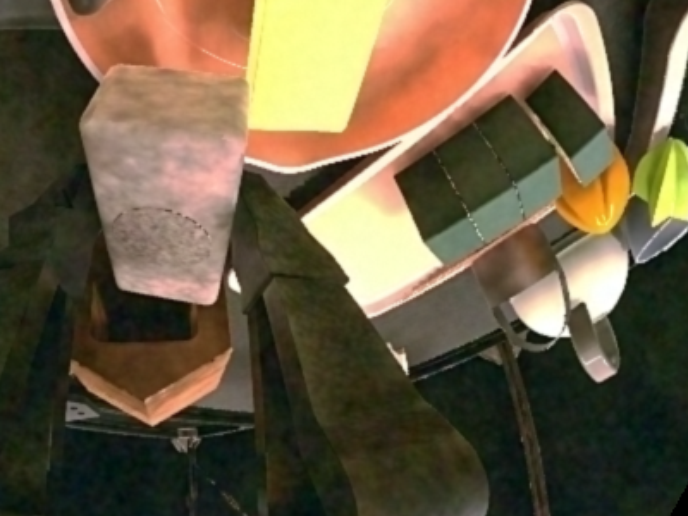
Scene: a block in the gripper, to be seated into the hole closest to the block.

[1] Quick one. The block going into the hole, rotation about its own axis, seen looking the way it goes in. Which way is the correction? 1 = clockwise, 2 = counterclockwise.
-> 2
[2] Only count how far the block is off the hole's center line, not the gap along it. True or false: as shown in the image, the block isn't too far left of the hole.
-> True
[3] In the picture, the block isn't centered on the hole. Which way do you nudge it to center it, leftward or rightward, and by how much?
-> Leftward, 9.0 mm
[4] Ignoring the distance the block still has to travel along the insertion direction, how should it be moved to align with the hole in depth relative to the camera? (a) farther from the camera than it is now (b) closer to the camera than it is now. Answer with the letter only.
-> b
